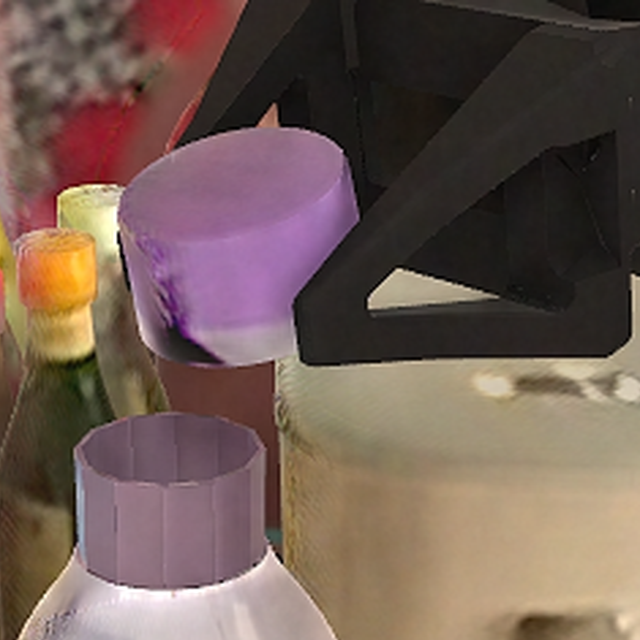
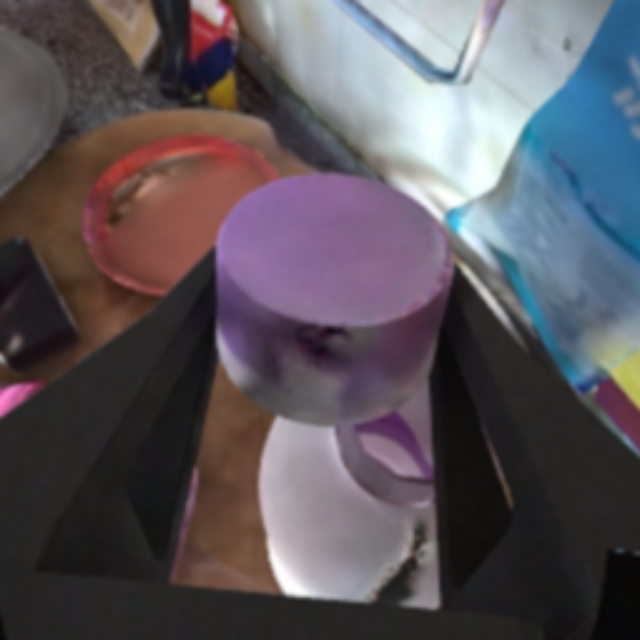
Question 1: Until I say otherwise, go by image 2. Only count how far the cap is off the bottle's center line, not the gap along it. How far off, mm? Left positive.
27.2 mm
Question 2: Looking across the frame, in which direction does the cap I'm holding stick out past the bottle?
To the left.
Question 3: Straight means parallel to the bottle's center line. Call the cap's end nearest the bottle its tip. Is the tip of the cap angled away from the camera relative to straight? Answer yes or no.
no
